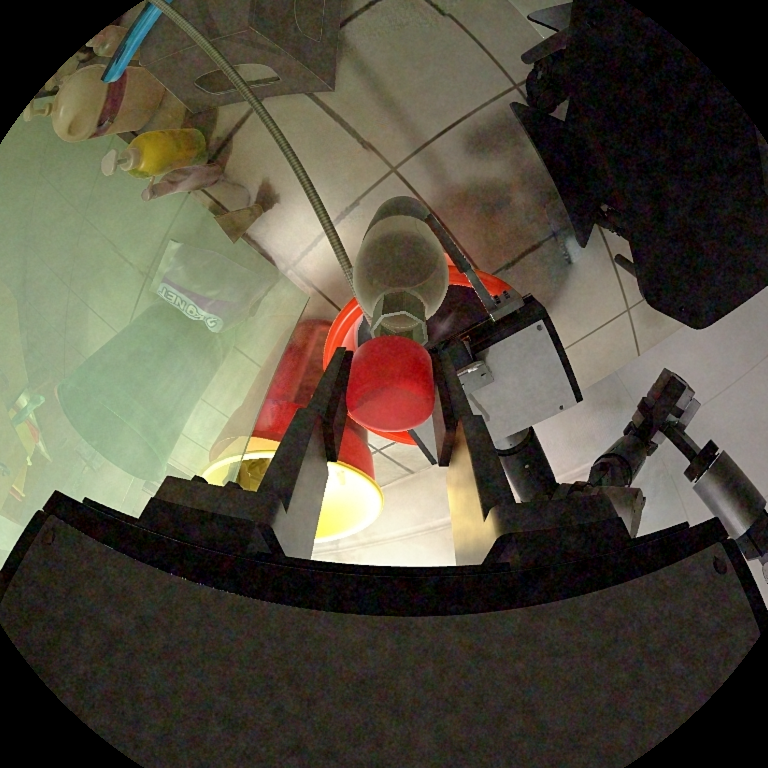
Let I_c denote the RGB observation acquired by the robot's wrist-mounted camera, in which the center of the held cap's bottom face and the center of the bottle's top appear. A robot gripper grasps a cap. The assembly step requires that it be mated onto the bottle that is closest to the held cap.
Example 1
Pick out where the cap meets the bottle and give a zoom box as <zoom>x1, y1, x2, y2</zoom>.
<zoom>300, 270, 460, 430</zoom>
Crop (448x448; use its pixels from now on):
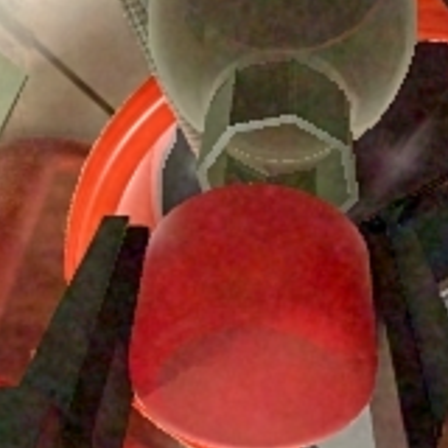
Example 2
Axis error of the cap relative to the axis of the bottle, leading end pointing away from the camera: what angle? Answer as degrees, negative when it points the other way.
-5
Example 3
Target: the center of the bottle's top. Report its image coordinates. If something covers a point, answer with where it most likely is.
(277, 185)
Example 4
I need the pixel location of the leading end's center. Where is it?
(257, 262)
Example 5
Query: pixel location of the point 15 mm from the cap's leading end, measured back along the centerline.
(254, 342)
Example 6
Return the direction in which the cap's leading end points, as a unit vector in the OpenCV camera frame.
[0.05, -0.73, 0.68]
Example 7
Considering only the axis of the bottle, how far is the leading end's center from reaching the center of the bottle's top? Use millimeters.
19.5 mm
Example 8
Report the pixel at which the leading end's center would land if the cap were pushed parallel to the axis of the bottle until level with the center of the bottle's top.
(260, 186)
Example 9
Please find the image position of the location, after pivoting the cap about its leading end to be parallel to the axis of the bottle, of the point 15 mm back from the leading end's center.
(254, 335)
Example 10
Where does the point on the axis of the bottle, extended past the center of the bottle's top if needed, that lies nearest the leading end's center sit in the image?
(276, 261)
